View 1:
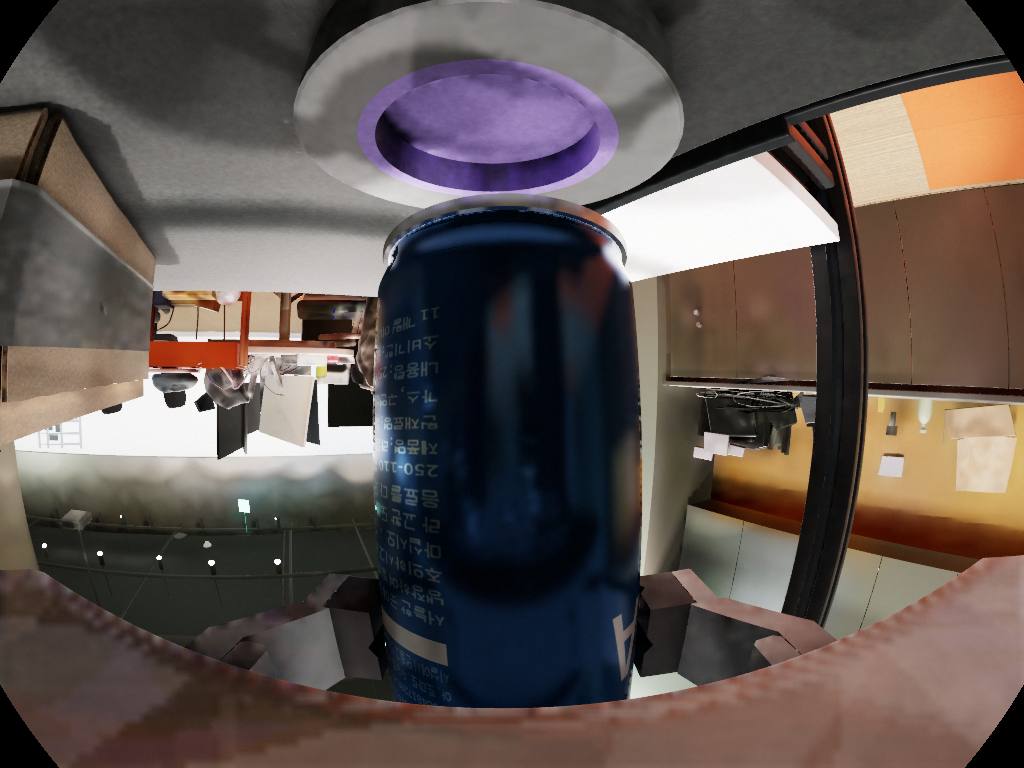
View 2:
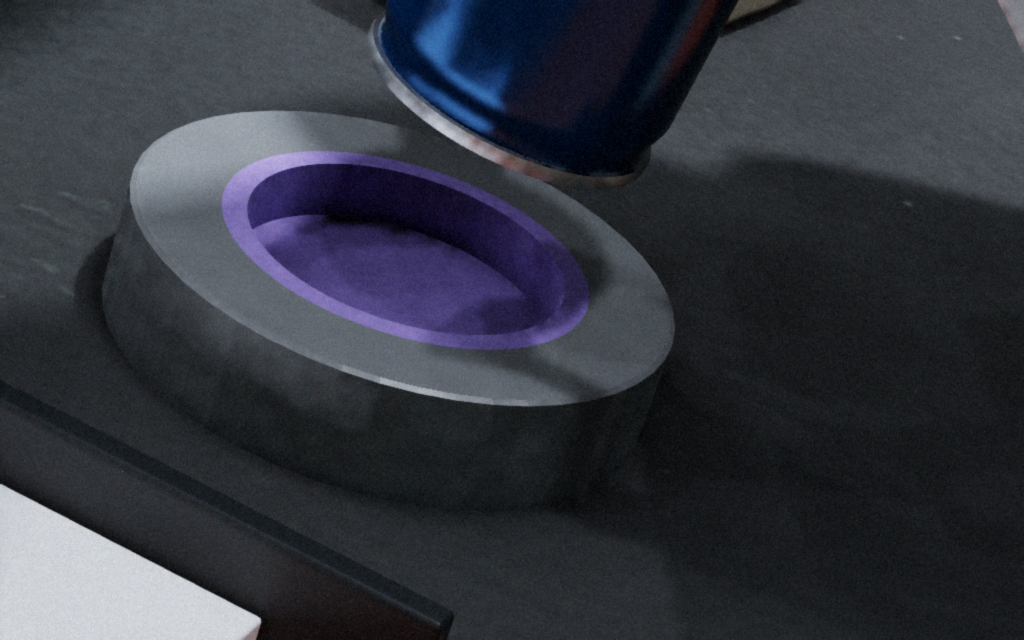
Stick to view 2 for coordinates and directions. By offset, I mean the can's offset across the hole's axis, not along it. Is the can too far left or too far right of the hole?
right

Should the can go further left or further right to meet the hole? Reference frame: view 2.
left

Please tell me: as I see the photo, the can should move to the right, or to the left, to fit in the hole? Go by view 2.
To the left

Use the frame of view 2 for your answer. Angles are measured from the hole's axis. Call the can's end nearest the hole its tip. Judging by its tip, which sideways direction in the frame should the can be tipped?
Right

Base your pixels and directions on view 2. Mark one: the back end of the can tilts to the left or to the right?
right

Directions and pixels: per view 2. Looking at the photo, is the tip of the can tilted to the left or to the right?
To the left.

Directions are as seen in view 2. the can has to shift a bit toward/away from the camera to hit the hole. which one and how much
away, 4 mm

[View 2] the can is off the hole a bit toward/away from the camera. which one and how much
toward, 4 mm

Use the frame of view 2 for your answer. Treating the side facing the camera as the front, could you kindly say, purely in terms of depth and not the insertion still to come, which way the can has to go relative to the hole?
Toward the back
